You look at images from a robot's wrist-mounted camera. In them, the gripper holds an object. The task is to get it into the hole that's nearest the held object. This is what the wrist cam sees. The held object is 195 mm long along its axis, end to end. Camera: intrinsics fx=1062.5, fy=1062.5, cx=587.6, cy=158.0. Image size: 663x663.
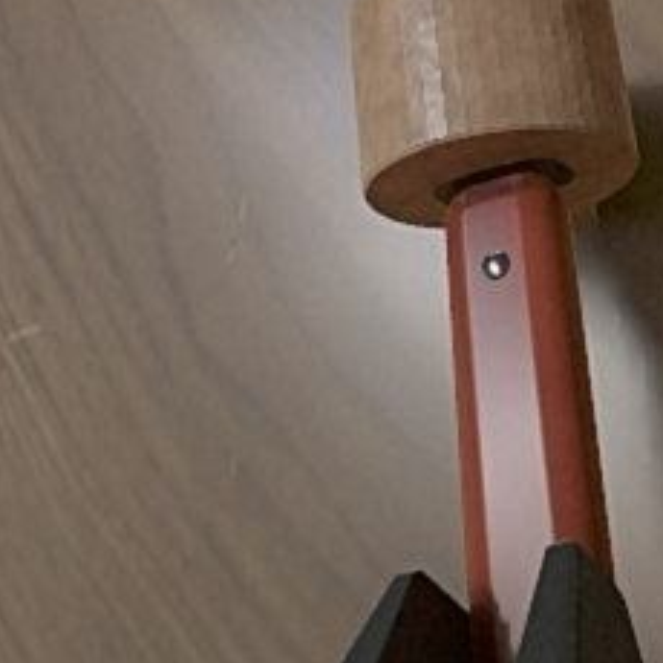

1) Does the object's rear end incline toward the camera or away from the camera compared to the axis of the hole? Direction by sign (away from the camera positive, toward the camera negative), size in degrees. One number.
-6
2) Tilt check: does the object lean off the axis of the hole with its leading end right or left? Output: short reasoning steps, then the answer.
Leading end at (504, 186)
30 mm back along its center line: (524, 393)
If it were straight, that would be at (532, 398)
The difference has a component of 7.3 px left
At about 7.72 px/mm, that's 7.3 / 7.72 = 0.9 mm
Its rear end leans asin(0.9 / 30) = 2° that way, so its leading end points right
So: Right
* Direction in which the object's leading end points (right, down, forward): [-0.12, -0.88, 0.46]
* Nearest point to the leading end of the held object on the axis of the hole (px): (504, 191)
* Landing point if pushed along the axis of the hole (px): (503, 178)
